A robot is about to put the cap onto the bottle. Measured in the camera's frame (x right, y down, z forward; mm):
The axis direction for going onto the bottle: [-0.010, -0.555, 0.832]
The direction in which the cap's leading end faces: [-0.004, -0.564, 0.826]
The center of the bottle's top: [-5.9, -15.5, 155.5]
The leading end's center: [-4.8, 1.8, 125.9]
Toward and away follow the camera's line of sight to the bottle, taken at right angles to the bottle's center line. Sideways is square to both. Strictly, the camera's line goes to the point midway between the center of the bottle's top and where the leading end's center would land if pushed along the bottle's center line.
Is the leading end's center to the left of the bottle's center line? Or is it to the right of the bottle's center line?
Right
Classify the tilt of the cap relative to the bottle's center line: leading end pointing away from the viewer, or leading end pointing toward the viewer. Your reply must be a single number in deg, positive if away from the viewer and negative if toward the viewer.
-1
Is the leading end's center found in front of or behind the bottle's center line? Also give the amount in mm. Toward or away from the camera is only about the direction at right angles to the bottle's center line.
2.1 mm in front
